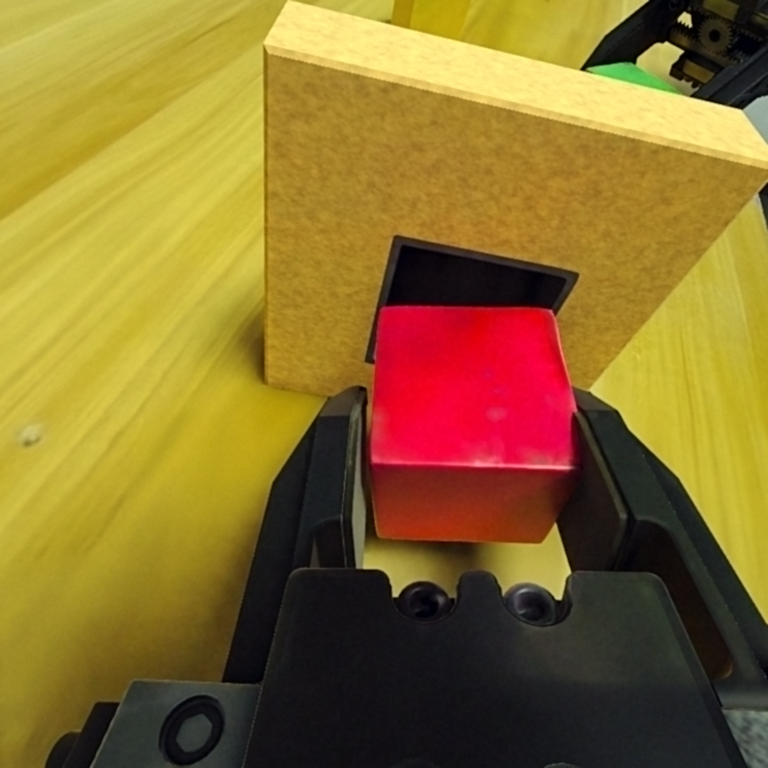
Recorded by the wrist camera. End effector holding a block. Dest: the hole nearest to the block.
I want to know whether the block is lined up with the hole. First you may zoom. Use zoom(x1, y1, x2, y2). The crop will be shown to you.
zoom(250, 170, 660, 580)
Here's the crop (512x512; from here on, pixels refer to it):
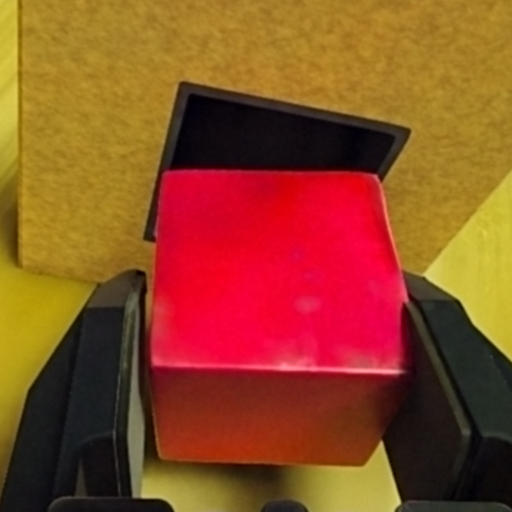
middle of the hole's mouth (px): (263, 191)
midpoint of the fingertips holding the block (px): (263, 273)
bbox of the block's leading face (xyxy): [160, 167, 383, 295]
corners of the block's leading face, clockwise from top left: (160, 167), (383, 170), (339, 295), (166, 291)
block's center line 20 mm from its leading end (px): (265, 324)
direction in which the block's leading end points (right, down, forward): [0.05, -0.81, 0.58]
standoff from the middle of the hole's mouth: 9.7 mm
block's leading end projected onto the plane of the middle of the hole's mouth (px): (260, 204)
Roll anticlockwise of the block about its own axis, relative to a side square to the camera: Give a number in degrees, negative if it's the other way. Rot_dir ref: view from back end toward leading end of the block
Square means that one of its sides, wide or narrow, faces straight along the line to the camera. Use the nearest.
-7
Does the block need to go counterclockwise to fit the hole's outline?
No
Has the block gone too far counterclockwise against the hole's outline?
Yes
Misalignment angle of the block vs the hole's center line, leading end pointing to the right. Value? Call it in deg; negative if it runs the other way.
-1
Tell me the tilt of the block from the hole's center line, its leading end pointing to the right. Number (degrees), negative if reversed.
-1
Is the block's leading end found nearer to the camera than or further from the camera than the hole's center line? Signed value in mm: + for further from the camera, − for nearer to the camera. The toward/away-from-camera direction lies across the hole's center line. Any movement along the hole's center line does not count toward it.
+3.7
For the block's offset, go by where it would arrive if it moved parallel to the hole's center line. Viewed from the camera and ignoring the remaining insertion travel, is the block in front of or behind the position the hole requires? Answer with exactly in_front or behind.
behind
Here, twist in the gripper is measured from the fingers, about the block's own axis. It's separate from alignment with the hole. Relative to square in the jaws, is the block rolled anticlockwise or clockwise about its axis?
clockwise
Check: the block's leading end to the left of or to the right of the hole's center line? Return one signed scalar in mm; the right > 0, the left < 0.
-0.7
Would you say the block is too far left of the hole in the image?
Yes
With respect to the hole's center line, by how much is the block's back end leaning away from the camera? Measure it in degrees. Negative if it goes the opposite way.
+2
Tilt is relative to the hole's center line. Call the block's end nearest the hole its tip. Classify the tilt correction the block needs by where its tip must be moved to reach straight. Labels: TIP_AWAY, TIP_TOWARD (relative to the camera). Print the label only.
TIP_AWAY
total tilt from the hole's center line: 3 deg
